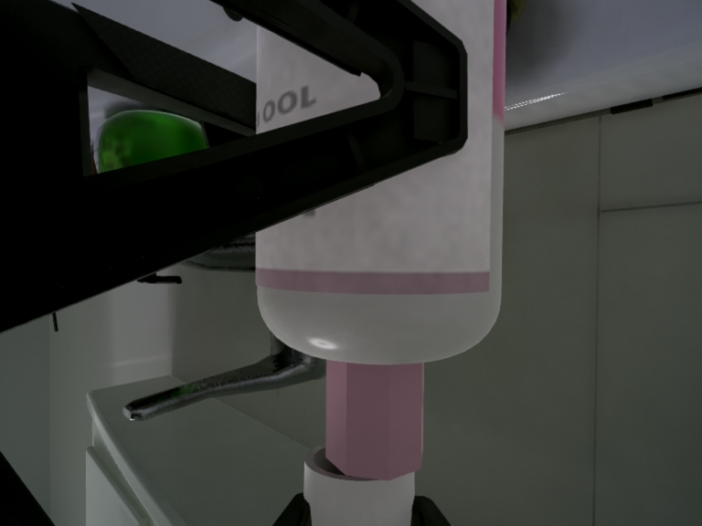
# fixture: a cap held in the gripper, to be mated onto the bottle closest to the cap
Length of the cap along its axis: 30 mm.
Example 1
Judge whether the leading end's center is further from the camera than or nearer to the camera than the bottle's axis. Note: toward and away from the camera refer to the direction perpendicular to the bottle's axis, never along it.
further

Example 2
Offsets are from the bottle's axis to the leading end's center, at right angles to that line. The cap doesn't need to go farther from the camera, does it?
No, it doesn't.

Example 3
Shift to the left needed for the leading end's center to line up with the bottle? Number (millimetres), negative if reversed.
-3.3

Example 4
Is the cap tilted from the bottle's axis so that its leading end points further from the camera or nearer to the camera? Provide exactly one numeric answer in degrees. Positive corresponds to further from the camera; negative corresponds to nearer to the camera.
7

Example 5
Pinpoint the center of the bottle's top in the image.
[375, 453]

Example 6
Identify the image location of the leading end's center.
[359, 457]

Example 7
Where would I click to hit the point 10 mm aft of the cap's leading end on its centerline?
[358, 506]

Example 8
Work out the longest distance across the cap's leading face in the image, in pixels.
110 px

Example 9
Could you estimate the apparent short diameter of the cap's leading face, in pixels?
41 px

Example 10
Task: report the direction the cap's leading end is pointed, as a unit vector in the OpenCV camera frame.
[0.01, -0.99, 0.11]
